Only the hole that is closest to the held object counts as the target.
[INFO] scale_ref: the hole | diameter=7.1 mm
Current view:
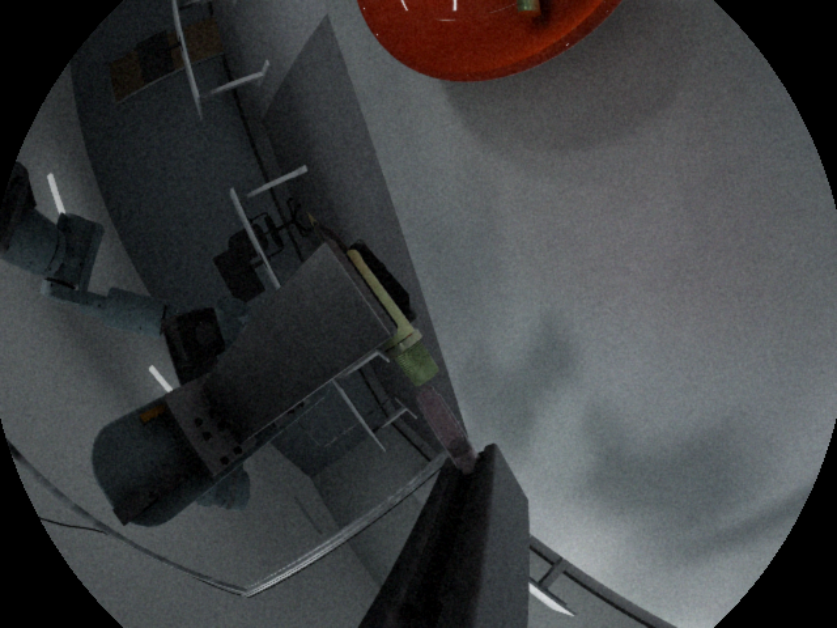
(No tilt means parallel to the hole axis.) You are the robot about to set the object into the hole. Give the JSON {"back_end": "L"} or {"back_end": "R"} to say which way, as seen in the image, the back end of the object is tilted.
{"back_end": "L"}
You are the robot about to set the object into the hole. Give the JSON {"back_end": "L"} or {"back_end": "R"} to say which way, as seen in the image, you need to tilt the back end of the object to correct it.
{"back_end": "R"}
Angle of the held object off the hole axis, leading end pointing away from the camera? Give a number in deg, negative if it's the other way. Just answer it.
-3
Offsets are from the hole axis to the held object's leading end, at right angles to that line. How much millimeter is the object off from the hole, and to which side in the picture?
3.1 mm to the left
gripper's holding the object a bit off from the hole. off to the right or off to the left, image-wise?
to the left
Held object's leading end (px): x=423, y=391
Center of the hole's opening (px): x=427, y=377
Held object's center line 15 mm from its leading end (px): x=448, y=431
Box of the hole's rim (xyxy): [416, 369, 437, 385]
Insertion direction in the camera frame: [-0.58, -0.82, -0.01]
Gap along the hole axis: 2.6 mm
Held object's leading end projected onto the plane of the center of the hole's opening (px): x=418, y=383
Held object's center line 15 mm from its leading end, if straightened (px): x=453, y=430
